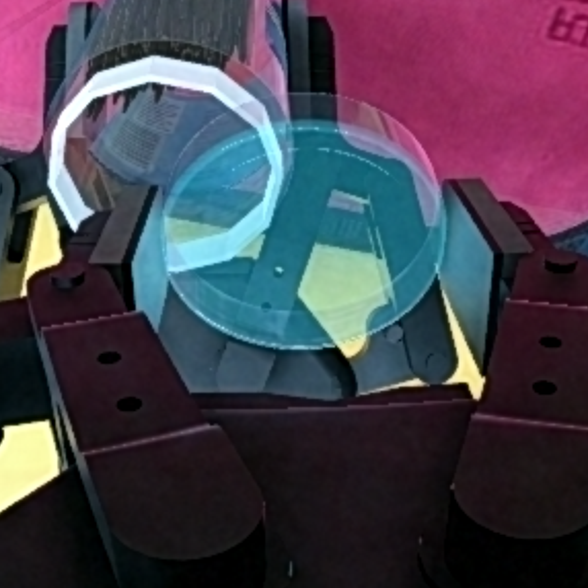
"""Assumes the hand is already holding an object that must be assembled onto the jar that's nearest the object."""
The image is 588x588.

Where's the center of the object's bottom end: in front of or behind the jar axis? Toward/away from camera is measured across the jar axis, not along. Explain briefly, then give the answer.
Leading end at (301, 212), jar at (162, 181)
Gap along the axis ≈ 5.7 mm
Pushed straight on, it lands at (300, 196)
Its miss has a component of 5.7 px away from the viewer
Scale that way ≈ 4.06 px/mm
Offset = 5.7 / 4.06 = 1.4 mm
Answer: Behind
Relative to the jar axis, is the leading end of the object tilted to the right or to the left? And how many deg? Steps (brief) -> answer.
Leading end at (301, 212)
10 mm back along its center line: (304, 243)
If it were straight, that would be at (303, 243)
The difference has a component of 0.2 px to the right
At about 5.29 px/mm, that's 0.2 / 5.29 = 0.0 mm
Its tail end leans asin(0.0 / 10) = 0° that way
Answer: 0 degrees
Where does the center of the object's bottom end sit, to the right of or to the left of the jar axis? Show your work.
Leading end at (301, 212), jar at (162, 181)
Gap along the axis ≈ 5.7 mm
Pushed straight on, it lands at (300, 196)
Its miss has a component of 139.1 px to the right
Scale that way ≈ 4.93 px/mm
Offset = 139.1 / 4.93 = 28.2 mm
Answer: Right
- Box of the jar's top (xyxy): [48, 76, 280, 272]
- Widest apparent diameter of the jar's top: 232 px
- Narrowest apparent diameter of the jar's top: 192 px
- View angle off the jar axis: 35 degrees
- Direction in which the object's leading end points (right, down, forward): [-0.02, -0.48, 0.88]
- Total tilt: 0 degrees
